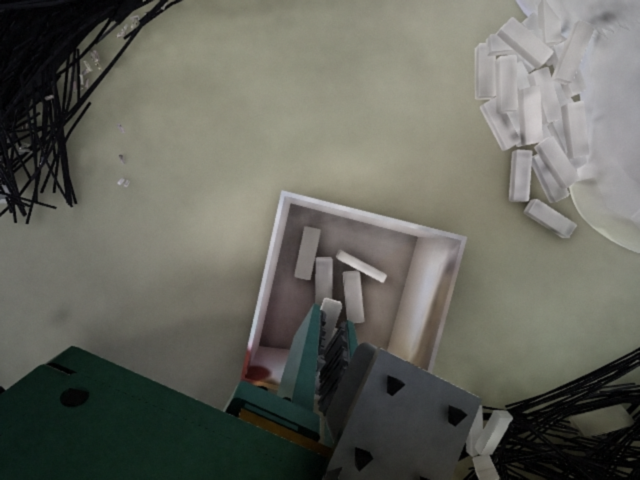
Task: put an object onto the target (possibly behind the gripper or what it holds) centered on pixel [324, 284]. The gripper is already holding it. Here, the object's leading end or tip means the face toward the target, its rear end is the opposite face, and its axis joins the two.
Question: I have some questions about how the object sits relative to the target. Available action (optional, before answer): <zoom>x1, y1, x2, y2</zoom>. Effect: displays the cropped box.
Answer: <zoom>190, 230, 400, 440</zoom>
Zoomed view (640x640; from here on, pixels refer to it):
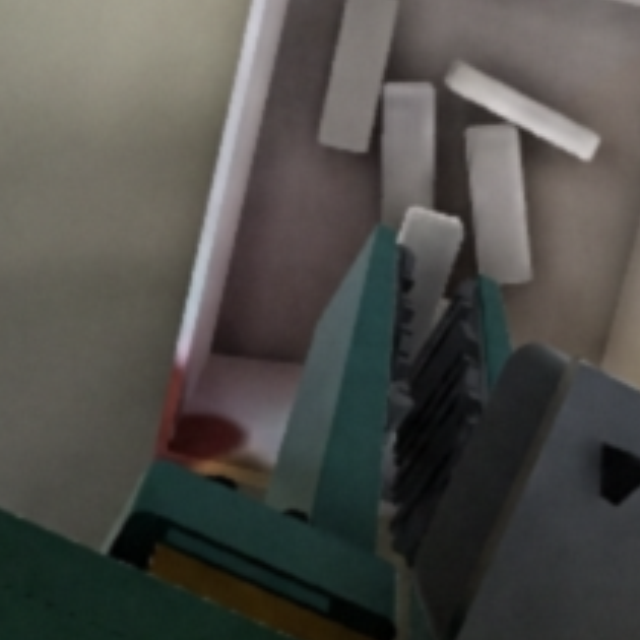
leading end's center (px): x=410, y=286
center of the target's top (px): x=408, y=164
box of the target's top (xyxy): [382, 85, 435, 243]
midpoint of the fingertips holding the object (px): x=406, y=306
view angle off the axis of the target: 11 deg
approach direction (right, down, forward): [-0.03, -0.04, 1.00]
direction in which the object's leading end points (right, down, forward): [-0.03, -0.21, 0.98]
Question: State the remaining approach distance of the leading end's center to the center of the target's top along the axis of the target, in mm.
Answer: Can't tell exactly from nearly end-on: roughly 0 to 20 mm. A look from the side would help.
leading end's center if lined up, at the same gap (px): x=411, y=177
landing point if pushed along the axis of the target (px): x=407, y=266
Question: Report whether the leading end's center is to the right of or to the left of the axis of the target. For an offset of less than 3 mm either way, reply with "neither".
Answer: neither
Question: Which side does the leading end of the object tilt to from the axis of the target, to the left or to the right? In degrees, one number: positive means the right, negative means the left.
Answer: 0
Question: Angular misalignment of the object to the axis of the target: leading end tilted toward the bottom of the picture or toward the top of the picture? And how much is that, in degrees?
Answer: 10 deg up
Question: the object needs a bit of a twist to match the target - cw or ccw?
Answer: ccw
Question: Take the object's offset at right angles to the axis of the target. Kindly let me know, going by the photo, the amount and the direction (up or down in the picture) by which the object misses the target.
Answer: Down, 21 mm
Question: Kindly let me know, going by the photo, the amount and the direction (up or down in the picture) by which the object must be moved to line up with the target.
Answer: Up, 21 mm
